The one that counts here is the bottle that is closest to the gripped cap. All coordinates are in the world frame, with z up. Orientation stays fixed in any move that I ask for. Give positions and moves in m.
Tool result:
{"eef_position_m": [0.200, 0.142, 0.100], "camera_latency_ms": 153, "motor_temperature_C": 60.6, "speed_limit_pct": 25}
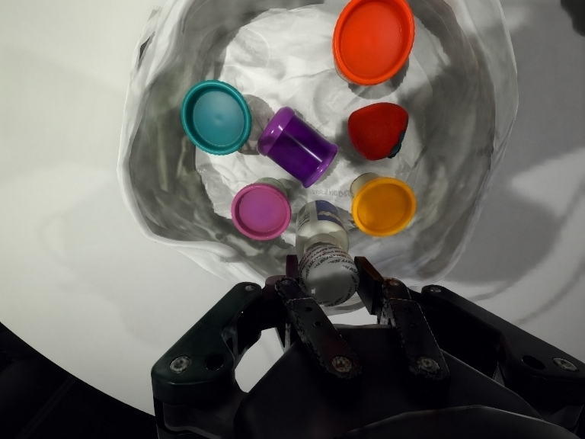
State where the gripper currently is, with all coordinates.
[0.200, 0.142, 0.100]
